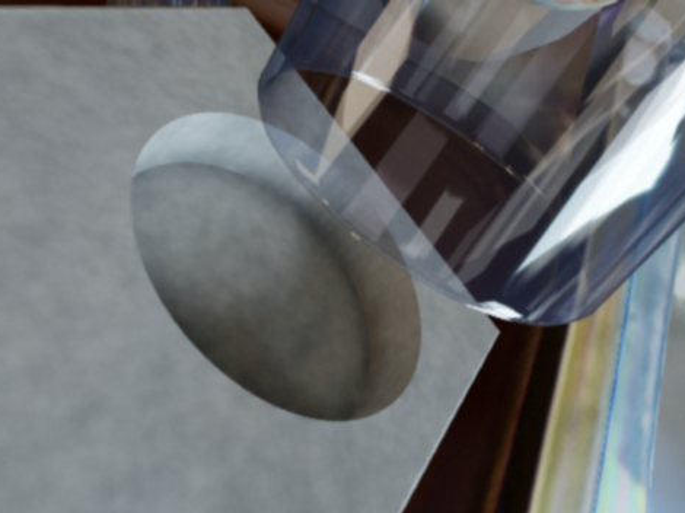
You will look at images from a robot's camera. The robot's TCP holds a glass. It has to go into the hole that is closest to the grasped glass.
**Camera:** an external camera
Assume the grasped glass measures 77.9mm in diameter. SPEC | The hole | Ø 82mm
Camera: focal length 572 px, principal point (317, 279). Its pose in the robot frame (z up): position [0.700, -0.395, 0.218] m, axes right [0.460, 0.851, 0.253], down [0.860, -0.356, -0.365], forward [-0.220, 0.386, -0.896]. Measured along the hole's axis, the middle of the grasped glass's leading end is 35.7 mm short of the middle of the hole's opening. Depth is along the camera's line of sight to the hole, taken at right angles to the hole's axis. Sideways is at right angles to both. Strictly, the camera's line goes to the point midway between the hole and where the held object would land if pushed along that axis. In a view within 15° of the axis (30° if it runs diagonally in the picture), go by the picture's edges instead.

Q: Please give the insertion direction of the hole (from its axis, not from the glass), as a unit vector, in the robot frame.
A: [0.00, -0.46, -0.89]
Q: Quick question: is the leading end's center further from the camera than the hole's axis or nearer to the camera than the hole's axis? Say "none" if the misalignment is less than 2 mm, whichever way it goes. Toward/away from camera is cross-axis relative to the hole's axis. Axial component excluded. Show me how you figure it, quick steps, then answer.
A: Leading end at (432, 180), hole at (298, 251)
Gap along the axis ≈ 35.7 mm
Pushed straight in, it lands at (321, 268)
Its miss has a component of 6.8 px further from the camera
Scale that way ≈ 2.56 px/mm
Offset = 6.8 / 2.56 = 2.7 mm
Answer: Further
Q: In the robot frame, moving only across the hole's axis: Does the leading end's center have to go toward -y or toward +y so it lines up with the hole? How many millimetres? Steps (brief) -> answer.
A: Move toward the bottom of the picture ≈ -6.7 mm, along [0.95, 0.29, -0.15]
Move further from the camera ≈ -2.7 mm, along [-0.32, 0.84, -0.44]
y: -6.7 × 0.29 + -2.7 × 0.84 = -4.2 mm
Answer: -y, 4.2 mm
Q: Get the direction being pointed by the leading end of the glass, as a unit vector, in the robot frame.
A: [0.25, -0.42, -0.87]
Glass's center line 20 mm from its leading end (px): (495, 93)
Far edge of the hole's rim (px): (366, 198)
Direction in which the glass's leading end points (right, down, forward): [-0.46, 0.68, 0.57]
